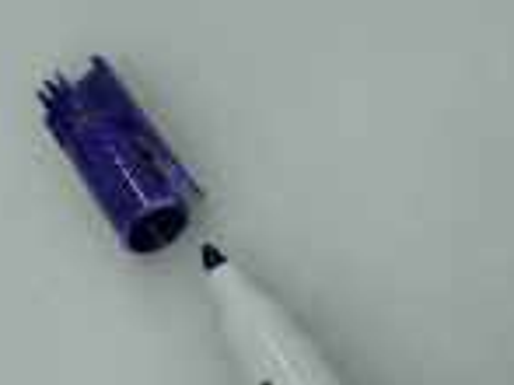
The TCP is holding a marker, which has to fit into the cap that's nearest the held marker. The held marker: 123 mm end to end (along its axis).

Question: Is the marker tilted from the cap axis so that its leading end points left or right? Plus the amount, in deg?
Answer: Right, 1 degree

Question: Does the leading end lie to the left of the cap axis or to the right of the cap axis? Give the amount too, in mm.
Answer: Right, 6 mm

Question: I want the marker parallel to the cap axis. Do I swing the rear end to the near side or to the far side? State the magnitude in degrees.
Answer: Far side, 3 degrees

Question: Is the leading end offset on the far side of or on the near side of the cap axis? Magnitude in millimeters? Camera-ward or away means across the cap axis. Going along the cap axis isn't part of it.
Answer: Near side, 6 mm

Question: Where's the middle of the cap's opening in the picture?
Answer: (156, 229)

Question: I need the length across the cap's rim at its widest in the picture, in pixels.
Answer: 65 px

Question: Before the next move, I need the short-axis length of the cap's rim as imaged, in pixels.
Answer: 37 px

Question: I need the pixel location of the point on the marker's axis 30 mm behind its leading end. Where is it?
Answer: (279, 366)

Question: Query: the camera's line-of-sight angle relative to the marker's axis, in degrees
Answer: 57 degrees

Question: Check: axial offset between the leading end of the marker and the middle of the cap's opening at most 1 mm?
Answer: No

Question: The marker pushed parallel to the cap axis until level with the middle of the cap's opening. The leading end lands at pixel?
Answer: (172, 197)
